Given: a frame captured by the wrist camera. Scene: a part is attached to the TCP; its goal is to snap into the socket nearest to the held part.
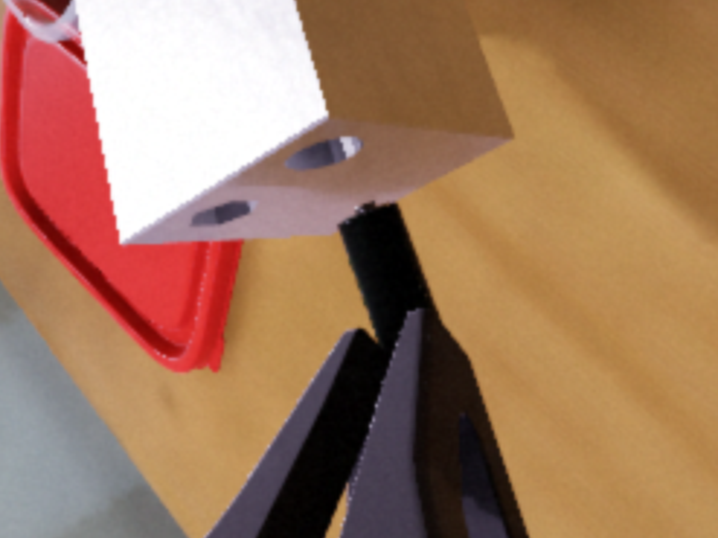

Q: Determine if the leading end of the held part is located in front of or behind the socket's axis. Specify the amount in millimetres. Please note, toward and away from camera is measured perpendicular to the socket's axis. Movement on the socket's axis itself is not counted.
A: in front, 0.3 mm
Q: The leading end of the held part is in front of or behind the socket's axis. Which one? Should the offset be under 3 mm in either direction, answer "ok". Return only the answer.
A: ok
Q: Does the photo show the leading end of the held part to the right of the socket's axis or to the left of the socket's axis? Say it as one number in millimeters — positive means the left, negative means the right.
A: -3.8
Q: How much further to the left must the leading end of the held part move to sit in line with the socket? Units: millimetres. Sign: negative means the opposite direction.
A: +3.8
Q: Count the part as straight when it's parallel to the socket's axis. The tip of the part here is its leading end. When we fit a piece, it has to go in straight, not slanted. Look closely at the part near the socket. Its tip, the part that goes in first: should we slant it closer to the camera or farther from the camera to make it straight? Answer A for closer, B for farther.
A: B
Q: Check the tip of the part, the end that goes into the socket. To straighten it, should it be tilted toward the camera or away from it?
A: Away from it
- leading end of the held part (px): [364, 204]
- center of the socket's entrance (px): [324, 154]
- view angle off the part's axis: 89°
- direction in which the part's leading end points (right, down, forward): [-0.35, -0.93, 0.13]
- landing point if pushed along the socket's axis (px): [347, 147]
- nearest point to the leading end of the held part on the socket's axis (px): [340, 212]
